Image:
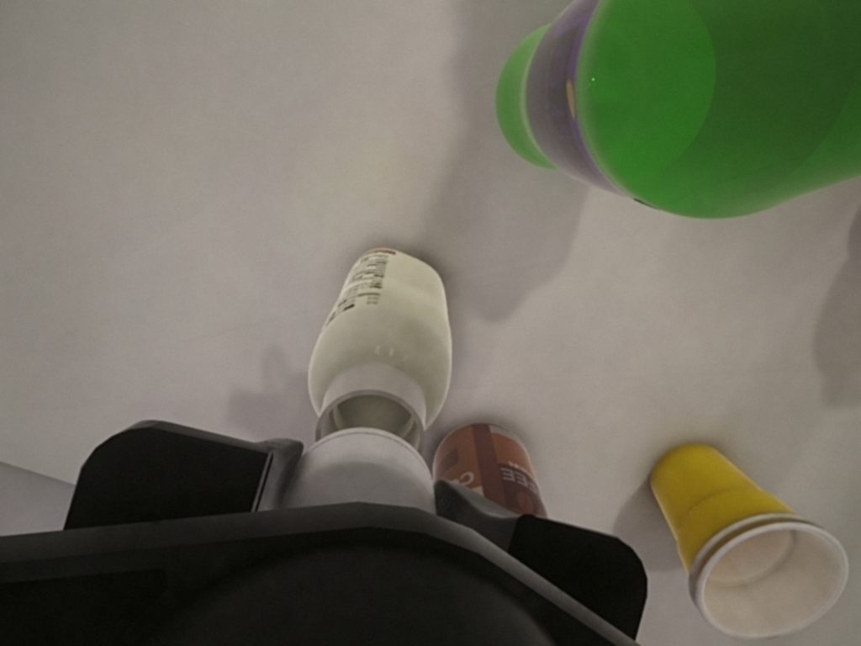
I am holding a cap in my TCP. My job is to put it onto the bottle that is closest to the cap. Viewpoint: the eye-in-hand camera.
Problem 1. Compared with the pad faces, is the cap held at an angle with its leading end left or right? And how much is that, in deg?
Can't tell exactly from this view: probably between 21° left and 8° right. A closer look or another angle would help.
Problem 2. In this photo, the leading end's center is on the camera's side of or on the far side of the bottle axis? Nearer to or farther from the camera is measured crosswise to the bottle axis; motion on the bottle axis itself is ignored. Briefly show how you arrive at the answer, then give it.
Leading end at (361, 496), bottle at (370, 438)
Gap along the axis ≈ 21.7 mm
Pushed straight on, it lands at (368, 450)
Its miss has a component of 12.4 px away from the camera
Scale that way ≈ 2.81 px/mm
Offset = 12.4 / 2.81 = 4.4 mm
So: far side
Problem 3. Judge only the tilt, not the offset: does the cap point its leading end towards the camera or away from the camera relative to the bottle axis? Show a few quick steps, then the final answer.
If it were straight, the cap would be seen about 39° from end-on
It's seen about 27° from end-on
Its back end leans 39 - 27 = 12° towards the camera, so its leading end points away from the camera
So: away
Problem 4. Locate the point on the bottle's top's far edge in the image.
(363, 483)
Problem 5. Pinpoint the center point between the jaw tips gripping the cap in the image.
(358, 498)
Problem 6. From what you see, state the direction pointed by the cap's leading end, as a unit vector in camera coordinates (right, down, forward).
[-0.07, -0.16, 0.98]
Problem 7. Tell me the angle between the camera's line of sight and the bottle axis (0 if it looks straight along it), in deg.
33°
